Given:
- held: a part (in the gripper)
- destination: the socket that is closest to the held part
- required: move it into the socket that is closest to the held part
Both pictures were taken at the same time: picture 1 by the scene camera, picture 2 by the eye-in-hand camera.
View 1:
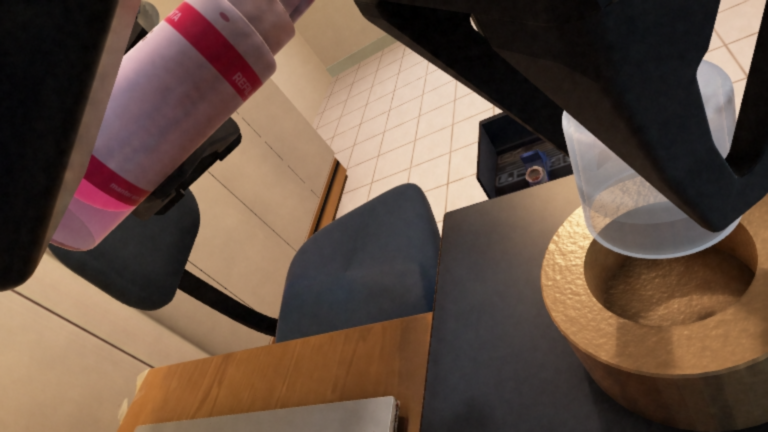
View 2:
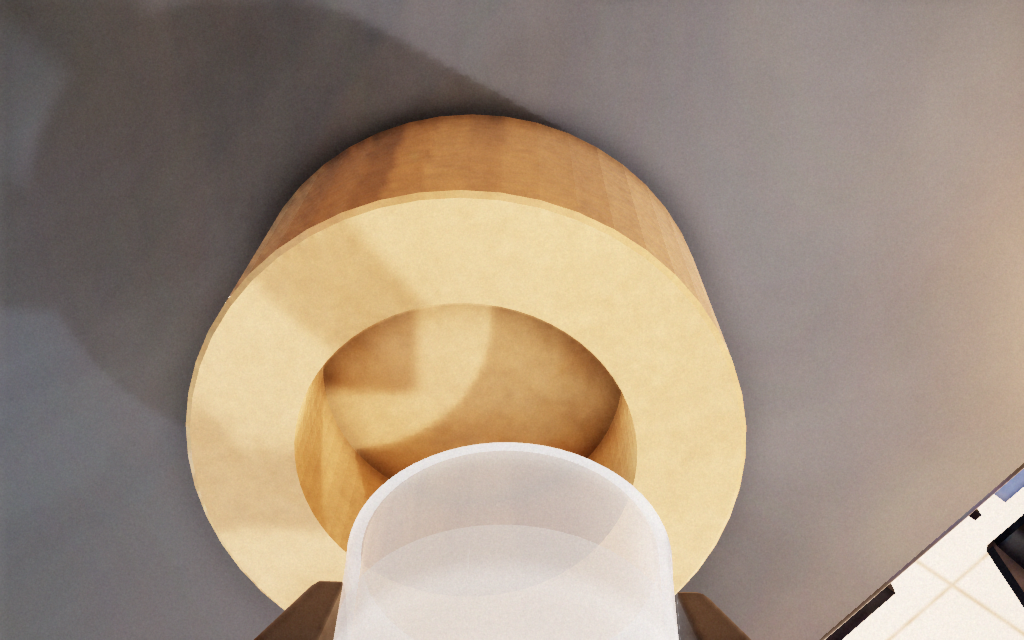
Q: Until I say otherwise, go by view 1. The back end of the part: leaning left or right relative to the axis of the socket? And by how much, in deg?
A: 7° right
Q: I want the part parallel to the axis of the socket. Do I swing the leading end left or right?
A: right
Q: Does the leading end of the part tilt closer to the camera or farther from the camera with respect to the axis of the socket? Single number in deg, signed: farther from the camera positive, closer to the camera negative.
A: -4
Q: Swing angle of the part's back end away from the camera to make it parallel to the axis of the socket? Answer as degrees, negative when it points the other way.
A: -4
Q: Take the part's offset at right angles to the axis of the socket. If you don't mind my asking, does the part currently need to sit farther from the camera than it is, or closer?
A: closer
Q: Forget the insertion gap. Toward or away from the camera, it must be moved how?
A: Toward the camera
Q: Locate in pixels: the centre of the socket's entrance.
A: (662, 258)
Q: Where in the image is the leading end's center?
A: (657, 207)
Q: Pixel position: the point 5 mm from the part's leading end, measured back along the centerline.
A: (655, 193)
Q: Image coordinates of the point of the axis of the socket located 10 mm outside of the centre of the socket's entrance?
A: (653, 235)
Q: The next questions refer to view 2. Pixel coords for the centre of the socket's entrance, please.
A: (465, 459)
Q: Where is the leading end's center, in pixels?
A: (509, 566)
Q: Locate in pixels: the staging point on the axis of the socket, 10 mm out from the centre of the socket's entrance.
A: (461, 509)
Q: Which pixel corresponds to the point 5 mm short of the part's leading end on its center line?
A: (508, 600)
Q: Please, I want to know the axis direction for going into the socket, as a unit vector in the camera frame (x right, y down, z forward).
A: [0.01, -0.42, 0.91]
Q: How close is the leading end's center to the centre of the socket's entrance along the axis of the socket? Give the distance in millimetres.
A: 10.0 mm
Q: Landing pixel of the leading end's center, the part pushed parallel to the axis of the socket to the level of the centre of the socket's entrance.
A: (510, 513)
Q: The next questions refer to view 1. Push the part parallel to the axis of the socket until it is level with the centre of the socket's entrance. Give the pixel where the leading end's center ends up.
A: (666, 231)
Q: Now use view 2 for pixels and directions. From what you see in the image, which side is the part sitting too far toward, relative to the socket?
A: The right
